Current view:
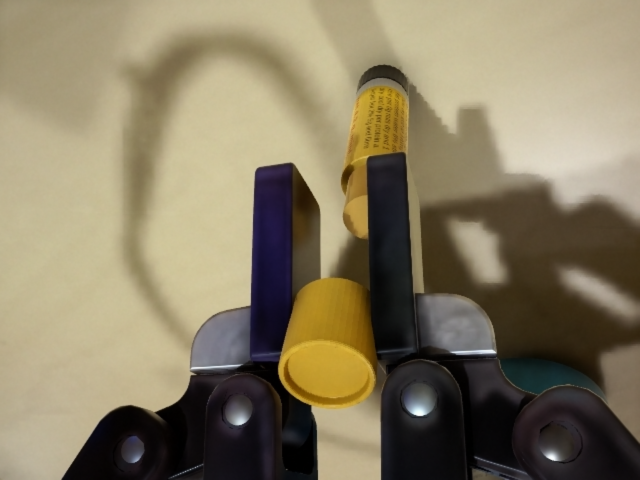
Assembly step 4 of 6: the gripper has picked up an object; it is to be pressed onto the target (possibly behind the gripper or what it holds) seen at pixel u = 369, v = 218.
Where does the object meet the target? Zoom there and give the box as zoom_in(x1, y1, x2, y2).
zoom_in(210, 80, 540, 410)
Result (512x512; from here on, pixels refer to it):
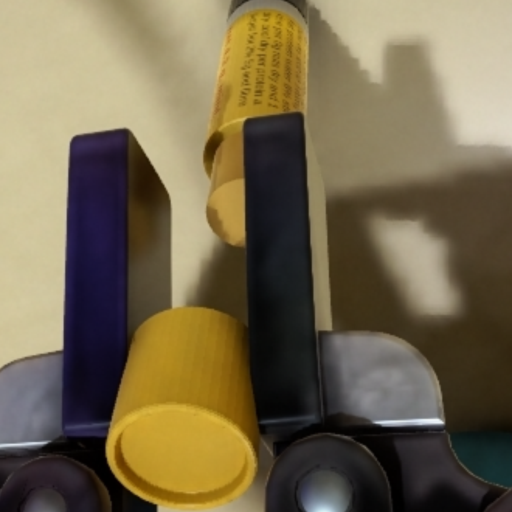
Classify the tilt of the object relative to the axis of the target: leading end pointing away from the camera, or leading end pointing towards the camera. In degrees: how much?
1° away
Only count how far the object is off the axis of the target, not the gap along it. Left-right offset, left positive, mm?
4.0 mm
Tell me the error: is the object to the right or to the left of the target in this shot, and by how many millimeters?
To the left, 4.0 millimeters
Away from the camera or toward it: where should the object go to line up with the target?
Away from it
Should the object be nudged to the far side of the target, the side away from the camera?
Yes
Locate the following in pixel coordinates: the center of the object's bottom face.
[197, 357]
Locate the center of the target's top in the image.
[248, 214]
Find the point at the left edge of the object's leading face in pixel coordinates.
[129, 348]
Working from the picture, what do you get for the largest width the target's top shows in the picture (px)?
85
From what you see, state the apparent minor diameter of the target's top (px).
69
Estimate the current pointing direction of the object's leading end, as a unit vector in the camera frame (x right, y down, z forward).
[0.13, -0.59, 0.80]
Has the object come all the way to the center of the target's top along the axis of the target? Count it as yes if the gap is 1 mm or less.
No
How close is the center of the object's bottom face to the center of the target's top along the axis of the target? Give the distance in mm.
30.9 mm
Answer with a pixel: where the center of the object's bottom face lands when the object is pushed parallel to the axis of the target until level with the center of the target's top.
[220, 200]
